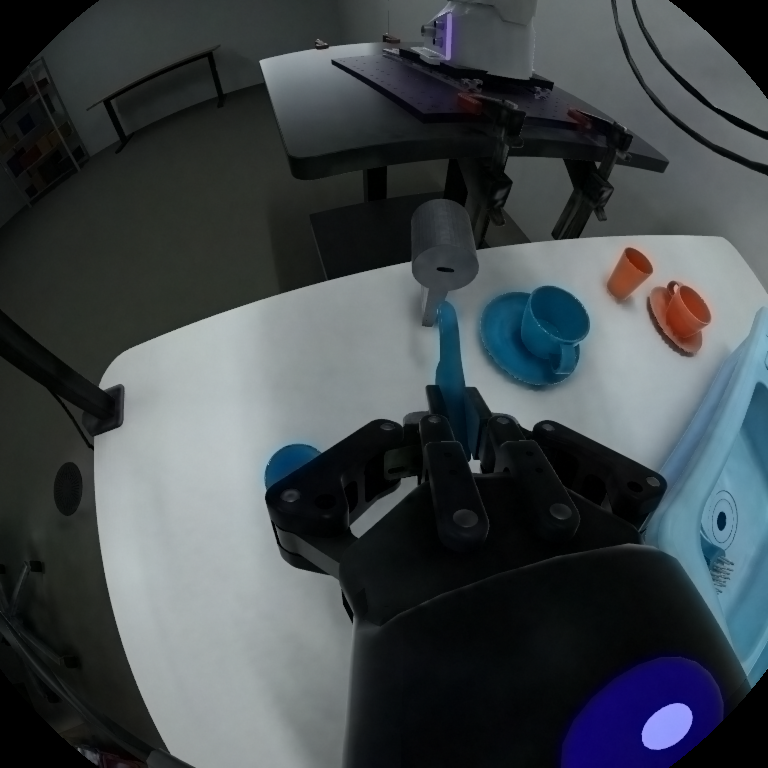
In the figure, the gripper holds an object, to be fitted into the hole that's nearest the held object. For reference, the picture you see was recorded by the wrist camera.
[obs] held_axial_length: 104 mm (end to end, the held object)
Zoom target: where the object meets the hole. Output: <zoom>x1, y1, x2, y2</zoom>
<zoom>360, 240, 500, 380</zoom>
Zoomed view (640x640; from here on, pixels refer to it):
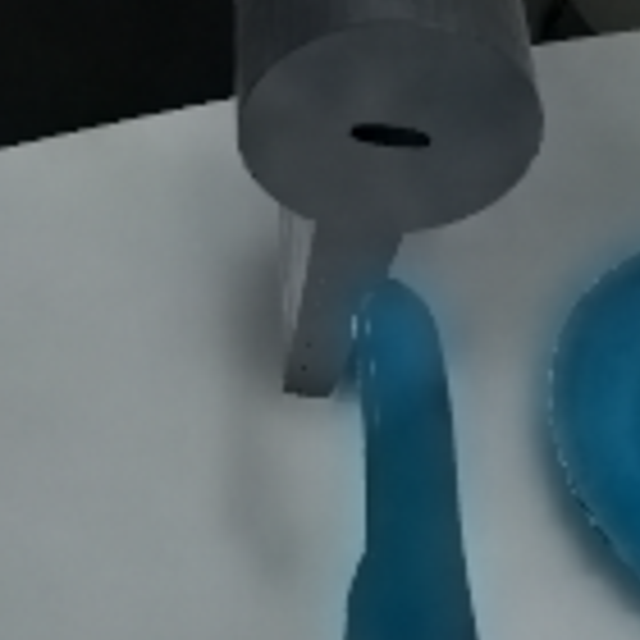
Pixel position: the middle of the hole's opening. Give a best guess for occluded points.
(390, 136)
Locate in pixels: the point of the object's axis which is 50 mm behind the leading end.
(418, 578)
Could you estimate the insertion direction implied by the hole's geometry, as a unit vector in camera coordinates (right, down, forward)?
[0.05, -0.91, 0.41]
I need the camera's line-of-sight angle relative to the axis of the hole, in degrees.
46°
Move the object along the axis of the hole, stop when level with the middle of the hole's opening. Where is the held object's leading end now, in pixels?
(377, 114)
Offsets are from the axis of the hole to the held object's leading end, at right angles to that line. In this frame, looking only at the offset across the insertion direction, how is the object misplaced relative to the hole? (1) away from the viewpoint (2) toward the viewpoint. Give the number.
2
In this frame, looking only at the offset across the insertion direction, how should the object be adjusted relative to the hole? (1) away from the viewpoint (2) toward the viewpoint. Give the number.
1
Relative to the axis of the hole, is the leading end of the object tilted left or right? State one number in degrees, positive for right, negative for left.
-1
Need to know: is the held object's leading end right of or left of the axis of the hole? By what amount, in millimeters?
Left, 2 mm
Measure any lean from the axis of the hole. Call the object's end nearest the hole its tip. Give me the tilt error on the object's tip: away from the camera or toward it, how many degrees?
Away from the camera, 7°
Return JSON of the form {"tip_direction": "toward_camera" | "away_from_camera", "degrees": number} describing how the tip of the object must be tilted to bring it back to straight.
{"tip_direction": "toward_camera", "degrees": 7}
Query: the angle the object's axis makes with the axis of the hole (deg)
7°
